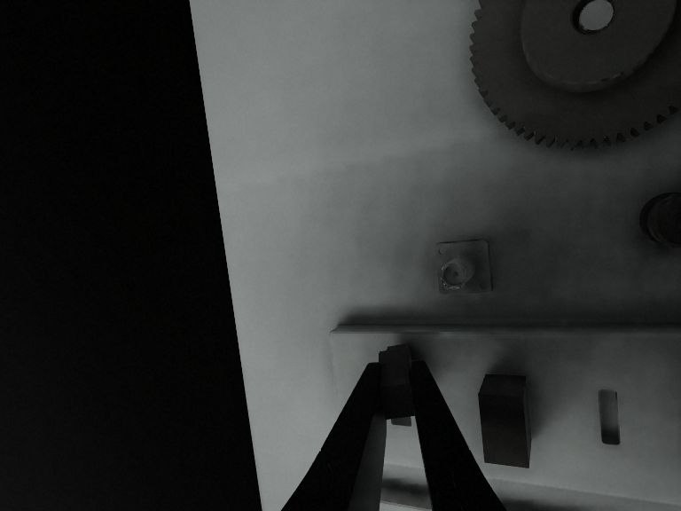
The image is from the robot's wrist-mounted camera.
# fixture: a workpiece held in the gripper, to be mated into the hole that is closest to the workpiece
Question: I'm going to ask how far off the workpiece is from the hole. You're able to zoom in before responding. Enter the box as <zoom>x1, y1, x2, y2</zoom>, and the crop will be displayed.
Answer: <zoom>310, 250, 530, 470</zoom>
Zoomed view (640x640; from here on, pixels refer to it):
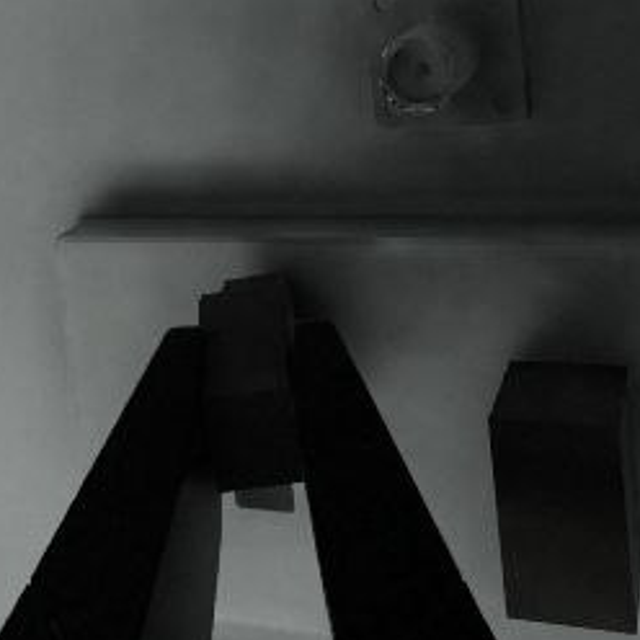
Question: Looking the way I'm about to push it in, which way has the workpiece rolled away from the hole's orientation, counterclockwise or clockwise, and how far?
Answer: Counterclockwise, 6°.
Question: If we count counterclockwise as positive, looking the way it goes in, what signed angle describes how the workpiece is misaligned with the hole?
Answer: 6°
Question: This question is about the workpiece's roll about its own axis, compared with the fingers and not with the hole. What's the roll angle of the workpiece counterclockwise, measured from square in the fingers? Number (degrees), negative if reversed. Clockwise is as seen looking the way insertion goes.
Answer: 6
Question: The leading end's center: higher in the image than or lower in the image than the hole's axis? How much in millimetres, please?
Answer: 12.0 mm higher
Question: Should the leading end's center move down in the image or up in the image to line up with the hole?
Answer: Down
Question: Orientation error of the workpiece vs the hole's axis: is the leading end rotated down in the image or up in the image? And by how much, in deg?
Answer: 3 degrees down
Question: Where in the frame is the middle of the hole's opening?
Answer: [257, 433]
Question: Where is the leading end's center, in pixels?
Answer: [268, 351]
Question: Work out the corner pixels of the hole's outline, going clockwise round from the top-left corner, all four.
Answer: [219, 354], [278, 357], [295, 513], [236, 507]
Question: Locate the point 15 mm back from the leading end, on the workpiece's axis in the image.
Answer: [260, 399]
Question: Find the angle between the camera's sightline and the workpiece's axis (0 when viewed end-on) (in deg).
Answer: 20
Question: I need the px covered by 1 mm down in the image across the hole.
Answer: 7.7
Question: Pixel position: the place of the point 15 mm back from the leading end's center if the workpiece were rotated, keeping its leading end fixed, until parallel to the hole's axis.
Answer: [226, 402]
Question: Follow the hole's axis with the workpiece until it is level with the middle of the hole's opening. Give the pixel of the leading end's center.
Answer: [276, 343]
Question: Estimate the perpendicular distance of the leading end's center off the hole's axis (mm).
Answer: 12.2
